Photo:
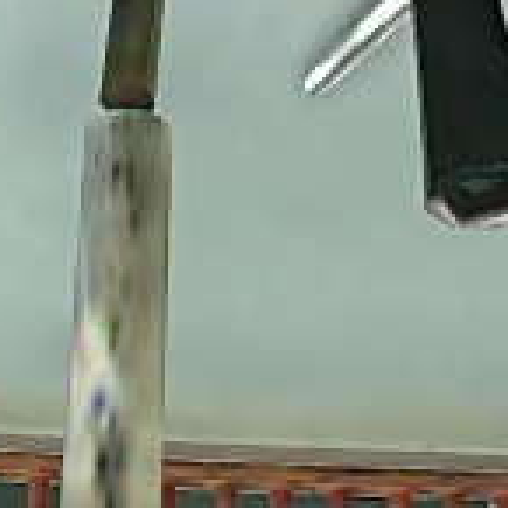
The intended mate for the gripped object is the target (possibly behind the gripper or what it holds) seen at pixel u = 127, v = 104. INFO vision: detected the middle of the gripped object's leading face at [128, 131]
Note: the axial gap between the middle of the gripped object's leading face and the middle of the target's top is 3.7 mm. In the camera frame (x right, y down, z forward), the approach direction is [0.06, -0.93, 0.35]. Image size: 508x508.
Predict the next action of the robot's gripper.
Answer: Tilt the gripped object's tail end 6 deg closer to the camera, pivoting on its leading end. Shift the gripped object 0.0018 m closer to the camera. Then push it straight on.
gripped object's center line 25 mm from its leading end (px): [120, 292]
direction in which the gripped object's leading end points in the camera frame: [0.05, -0.97, 0.25]
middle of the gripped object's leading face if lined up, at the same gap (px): [125, 123]
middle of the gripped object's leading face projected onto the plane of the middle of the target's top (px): [130, 112]
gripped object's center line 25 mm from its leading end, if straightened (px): [118, 283]
